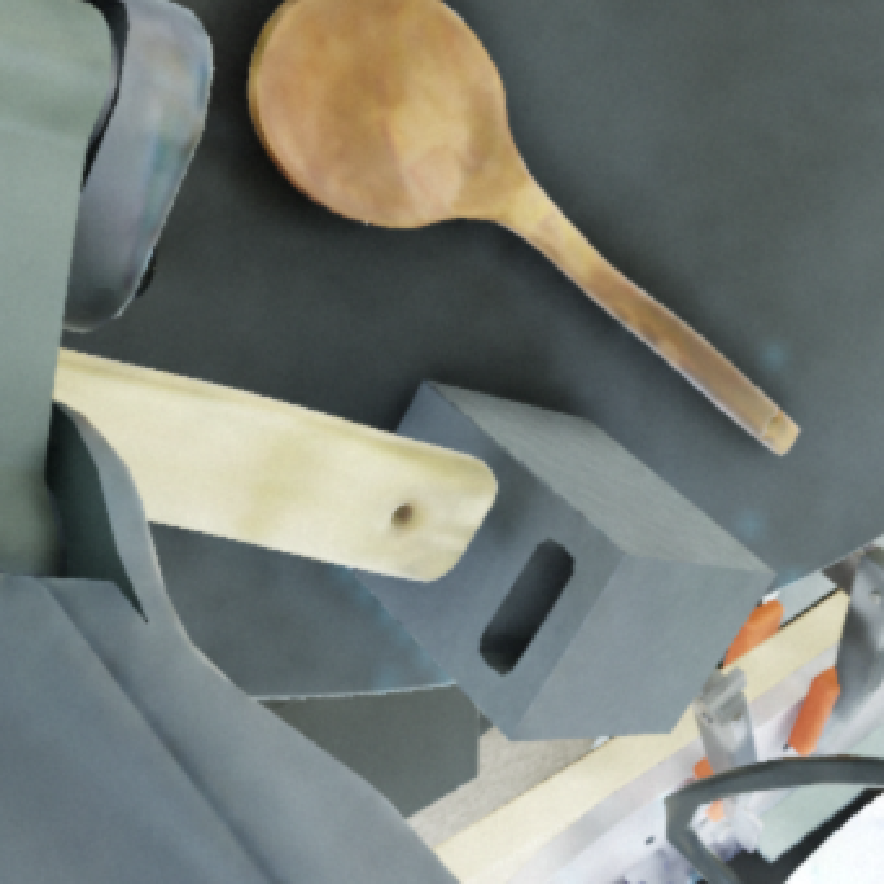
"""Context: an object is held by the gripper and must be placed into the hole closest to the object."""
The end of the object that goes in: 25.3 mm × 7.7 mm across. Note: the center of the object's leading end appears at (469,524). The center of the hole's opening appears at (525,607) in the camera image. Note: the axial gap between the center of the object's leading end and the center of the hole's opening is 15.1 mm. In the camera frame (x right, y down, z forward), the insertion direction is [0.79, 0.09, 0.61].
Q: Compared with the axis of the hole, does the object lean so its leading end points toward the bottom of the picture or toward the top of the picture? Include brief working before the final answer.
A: Leading end at (469,524)
50 mm back along its center line: (248,476)
If it were straight, that would be at (259,496)
The difference has a component of 19.3 px toward the top of the picture
At about 6.39 px/mm, that's 19.3 / 6.39 = 3.0 mm
Its tail end leans asin(3.0 / 50) = 3° that way, so its leading end points toward the bottom of the picture
Final answer: down
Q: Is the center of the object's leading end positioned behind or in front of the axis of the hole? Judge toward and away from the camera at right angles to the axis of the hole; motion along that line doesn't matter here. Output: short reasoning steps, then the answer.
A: Leading end at (469,524), hole at (525,607)
Gap along the axis ≈ 15.1 mm
Pushed straight in, it lands at (521,531)
Its miss has a component of 12.0 px away from the viewer
Scale that way ≈ 4.13 px/mm
Offset = 12.0 / 4.13 = 2.9 mm
Final answer: behind
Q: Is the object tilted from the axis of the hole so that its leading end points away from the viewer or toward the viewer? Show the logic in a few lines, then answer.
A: If it were straight, the object would be seen about 41° from end-on
It's seen about 45° from end-on
Its tail end leans 45 - 41 = 4° away from the viewer, so its leading end points toward the viewer
Final answer: toward
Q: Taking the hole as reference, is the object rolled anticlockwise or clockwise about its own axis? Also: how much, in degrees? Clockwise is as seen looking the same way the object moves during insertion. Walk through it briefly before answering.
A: Across its leading end, its midline runs from (442,569) to (496,479)
Matched to the hole, that would run from (443,569) to (496,478)
So it's rolled about 1° clockwise
Final answer: clockwise, 1 degree
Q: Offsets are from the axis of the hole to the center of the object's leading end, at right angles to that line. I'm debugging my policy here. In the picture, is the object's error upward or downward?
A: Upward
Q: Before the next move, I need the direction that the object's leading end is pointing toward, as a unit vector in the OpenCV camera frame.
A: [0.82, 0.15, 0.55]
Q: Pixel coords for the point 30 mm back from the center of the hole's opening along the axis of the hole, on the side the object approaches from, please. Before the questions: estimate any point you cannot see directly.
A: (417,600)
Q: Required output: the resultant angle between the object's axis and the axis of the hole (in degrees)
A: 5 degrees
